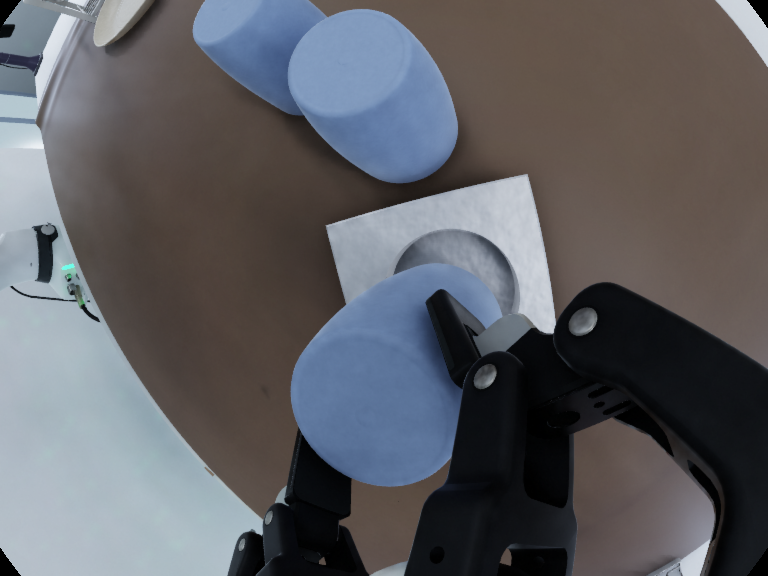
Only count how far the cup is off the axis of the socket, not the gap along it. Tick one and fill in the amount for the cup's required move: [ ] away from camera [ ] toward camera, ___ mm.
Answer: Toward camera, 18.9 mm

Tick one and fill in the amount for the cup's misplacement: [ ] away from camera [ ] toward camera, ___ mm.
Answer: Away from camera, 18.9 mm

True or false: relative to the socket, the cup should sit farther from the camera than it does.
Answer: False

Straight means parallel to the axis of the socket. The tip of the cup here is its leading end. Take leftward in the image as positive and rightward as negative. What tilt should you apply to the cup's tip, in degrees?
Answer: 6.0°

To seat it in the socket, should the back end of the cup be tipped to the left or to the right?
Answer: right

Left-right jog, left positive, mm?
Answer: -3.0 mm

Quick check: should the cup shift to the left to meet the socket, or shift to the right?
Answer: It should shift to the right.

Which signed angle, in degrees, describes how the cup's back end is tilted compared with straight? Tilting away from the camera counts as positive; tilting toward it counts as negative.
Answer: -2.6°

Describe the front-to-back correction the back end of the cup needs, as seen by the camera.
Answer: Leaning away from the camera
